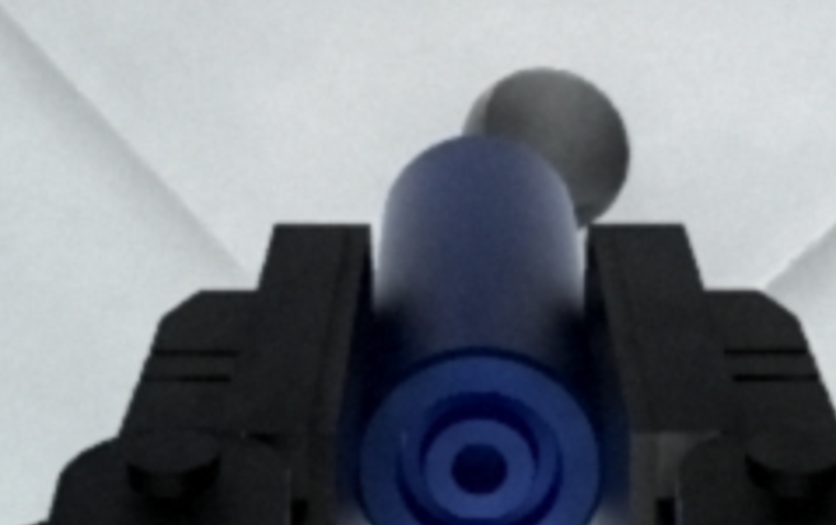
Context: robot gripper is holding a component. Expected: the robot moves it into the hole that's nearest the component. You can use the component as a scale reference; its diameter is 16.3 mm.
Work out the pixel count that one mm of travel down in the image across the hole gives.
9.9

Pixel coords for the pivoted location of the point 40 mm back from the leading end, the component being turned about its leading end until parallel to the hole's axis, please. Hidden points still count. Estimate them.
[374, 353]

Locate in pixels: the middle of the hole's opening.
[543, 151]

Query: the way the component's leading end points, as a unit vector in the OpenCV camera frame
[0.00, -0.25, 0.97]

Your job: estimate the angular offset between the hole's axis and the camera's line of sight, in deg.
13.5°

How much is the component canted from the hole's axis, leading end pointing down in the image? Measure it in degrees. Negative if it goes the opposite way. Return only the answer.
-6.0

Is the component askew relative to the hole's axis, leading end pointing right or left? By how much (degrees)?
left, 10.1°

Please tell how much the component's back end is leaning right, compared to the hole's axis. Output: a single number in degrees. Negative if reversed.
10.1

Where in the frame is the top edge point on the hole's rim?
[544, 67]

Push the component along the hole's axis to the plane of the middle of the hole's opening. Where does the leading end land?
[538, 152]

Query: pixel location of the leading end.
[478, 225]

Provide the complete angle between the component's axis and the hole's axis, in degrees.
11.8°
